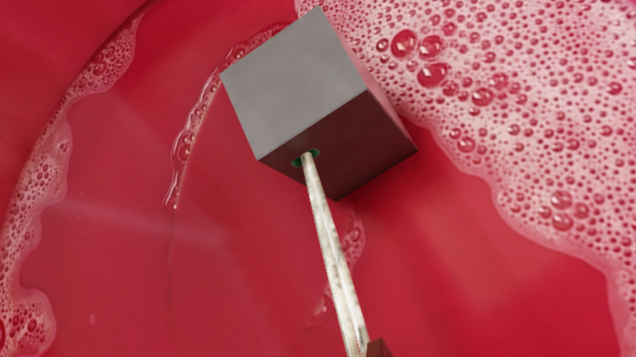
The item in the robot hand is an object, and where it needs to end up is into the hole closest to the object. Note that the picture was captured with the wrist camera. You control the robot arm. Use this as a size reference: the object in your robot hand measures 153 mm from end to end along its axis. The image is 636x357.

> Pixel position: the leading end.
(305, 154)
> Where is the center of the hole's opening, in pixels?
(305, 158)
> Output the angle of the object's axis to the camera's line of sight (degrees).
54°
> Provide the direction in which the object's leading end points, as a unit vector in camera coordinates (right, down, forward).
[-0.27, -0.78, 0.56]
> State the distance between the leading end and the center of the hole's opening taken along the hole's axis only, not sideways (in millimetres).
2.1 mm
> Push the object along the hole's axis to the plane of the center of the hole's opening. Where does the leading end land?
(302, 148)
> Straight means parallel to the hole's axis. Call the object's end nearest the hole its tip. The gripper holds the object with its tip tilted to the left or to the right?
The tip is tilted to the right.
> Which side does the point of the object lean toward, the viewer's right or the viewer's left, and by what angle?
The viewer's right, 8°
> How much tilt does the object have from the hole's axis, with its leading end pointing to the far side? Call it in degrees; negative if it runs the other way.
9
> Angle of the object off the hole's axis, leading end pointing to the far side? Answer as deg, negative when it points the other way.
9
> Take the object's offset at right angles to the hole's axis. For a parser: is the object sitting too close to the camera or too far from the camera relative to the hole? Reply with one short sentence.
It is too close to the camera.
